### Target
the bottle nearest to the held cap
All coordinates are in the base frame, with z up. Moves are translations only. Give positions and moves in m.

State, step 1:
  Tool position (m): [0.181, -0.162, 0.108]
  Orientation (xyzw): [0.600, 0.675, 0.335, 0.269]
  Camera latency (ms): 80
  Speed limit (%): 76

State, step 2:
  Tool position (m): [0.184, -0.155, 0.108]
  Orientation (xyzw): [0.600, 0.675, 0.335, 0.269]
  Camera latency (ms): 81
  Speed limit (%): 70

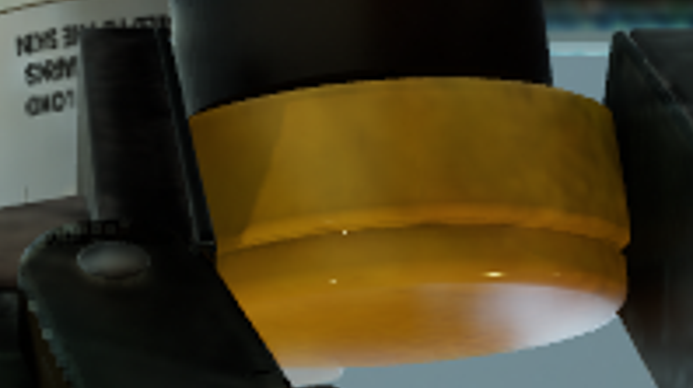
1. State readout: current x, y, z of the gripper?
[0.184, -0.155, 0.108]

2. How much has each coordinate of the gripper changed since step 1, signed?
[0.003, 0.007, 0.000]

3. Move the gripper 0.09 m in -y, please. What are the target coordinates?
[0.184, -0.245, 0.108]

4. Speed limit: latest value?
70%
